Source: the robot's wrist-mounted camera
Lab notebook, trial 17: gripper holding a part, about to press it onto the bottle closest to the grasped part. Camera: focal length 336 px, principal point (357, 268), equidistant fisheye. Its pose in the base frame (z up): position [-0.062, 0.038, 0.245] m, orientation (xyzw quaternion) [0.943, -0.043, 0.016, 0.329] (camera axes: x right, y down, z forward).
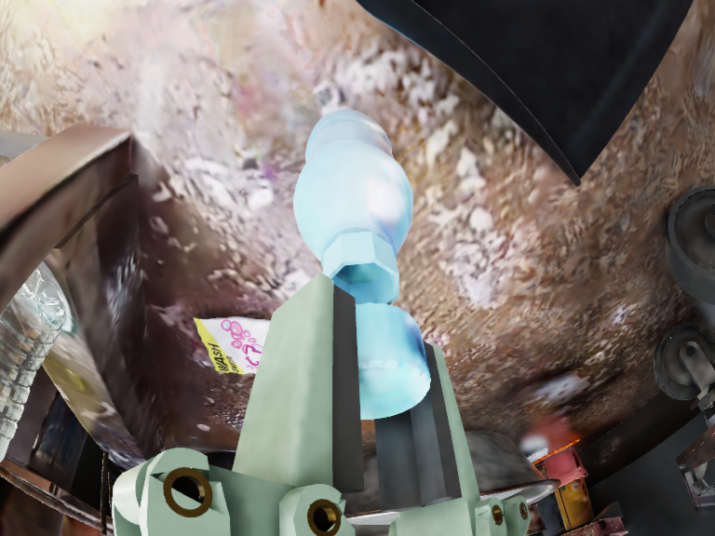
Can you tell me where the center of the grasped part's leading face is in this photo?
(367, 339)

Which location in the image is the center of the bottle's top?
(362, 290)

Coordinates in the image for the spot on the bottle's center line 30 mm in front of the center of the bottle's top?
(369, 364)

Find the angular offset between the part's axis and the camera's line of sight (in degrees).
52°

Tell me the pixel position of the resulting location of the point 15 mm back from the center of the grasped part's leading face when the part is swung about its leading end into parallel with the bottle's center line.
(371, 381)

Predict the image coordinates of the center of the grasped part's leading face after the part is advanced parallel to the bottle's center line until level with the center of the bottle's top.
(362, 296)

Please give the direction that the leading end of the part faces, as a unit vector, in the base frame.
[0.00, 0.02, -1.00]

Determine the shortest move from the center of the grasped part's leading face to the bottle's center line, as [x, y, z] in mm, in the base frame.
[-0.1, 2.8, 0.0]

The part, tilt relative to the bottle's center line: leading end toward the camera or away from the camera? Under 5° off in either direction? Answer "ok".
ok

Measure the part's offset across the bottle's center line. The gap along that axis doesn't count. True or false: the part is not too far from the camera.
False

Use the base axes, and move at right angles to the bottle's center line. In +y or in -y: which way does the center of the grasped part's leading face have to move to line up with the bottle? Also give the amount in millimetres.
+y, 2.8 mm

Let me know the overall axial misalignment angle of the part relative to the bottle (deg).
1°
